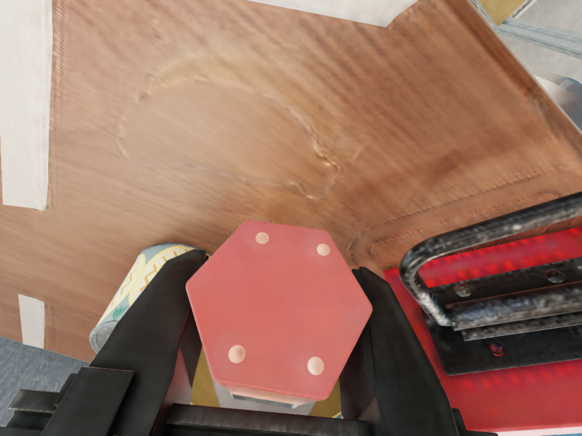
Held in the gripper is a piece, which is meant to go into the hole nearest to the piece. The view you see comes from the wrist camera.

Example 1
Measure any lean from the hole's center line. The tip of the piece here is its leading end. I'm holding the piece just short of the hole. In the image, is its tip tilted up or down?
Up
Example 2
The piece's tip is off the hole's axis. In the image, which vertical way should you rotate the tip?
Down
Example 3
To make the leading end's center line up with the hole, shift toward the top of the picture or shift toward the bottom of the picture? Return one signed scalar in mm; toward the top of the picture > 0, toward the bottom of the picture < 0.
0.5
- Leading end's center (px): (273, 335)
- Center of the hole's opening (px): (270, 345)
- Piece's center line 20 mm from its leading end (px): (276, 319)
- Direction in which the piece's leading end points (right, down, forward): [-0.09, 0.55, 0.83]
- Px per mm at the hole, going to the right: 2.7
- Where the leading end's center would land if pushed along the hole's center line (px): (270, 346)
